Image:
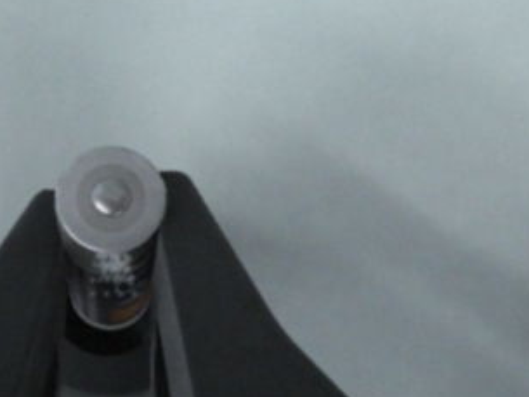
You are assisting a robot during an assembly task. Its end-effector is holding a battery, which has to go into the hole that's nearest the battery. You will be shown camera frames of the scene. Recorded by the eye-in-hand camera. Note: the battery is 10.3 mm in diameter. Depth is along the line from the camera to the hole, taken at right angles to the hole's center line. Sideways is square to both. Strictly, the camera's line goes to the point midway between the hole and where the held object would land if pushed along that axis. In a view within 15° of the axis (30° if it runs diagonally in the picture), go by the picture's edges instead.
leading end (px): [110, 289]
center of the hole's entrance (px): [104, 299]
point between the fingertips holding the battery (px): [111, 223]
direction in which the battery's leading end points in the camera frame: [-0.02, 0.45, 0.89]
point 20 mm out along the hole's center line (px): [138, 222]
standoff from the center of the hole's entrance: 2.7 mm
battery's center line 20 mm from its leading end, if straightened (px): [145, 209]
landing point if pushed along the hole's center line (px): [106, 298]

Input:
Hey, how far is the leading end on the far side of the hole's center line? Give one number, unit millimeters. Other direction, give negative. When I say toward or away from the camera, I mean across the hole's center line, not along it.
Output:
0.2

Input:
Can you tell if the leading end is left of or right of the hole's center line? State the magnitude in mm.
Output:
0.2 mm right

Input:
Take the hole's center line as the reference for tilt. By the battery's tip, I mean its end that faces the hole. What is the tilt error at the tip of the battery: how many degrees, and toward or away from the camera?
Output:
19° away from the camera

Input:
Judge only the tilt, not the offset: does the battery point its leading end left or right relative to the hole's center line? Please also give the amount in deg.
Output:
4° right

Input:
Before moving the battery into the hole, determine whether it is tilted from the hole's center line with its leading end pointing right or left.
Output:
right
